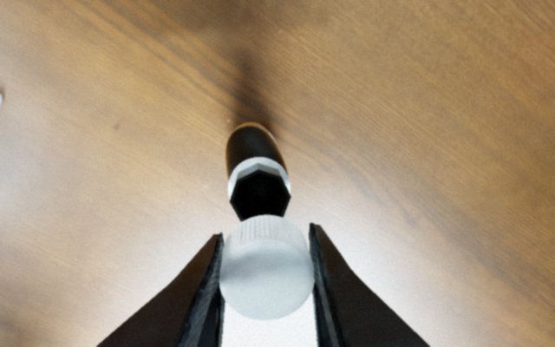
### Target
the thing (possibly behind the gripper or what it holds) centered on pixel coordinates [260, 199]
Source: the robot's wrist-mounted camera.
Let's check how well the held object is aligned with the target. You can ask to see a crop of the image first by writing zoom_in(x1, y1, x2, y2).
zoom_in(140, 130, 330, 320)
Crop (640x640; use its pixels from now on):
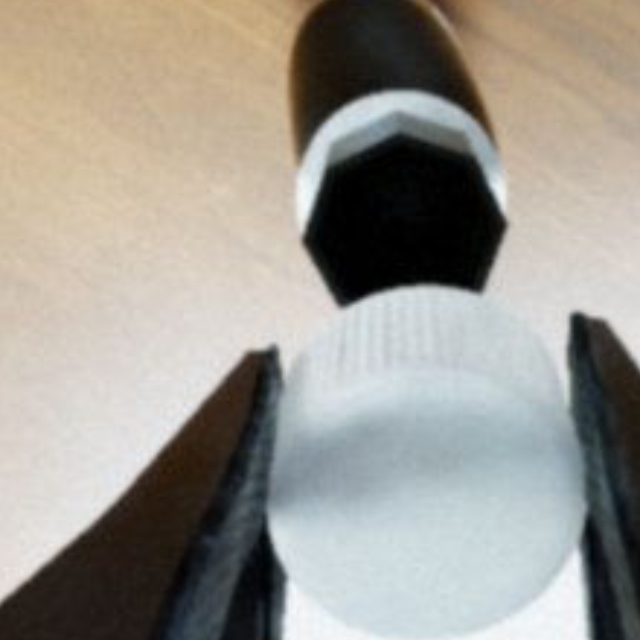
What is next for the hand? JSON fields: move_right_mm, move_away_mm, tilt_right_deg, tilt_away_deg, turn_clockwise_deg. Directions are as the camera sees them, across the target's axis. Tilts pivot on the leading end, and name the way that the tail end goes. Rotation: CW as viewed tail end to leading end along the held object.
{"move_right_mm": 0.1, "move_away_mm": -14.5, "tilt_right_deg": 1, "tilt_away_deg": -2, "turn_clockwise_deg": 0}
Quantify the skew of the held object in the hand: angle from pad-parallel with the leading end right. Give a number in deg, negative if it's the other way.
-2
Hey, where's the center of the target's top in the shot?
[406, 233]
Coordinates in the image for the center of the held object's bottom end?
[423, 416]
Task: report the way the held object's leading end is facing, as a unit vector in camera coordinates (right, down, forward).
[-0.08, -0.27, 0.96]
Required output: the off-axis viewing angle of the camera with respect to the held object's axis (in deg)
32°
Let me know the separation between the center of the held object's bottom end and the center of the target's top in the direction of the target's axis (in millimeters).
18.1 mm
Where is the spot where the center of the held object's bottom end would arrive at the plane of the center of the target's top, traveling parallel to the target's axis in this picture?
[416, 342]
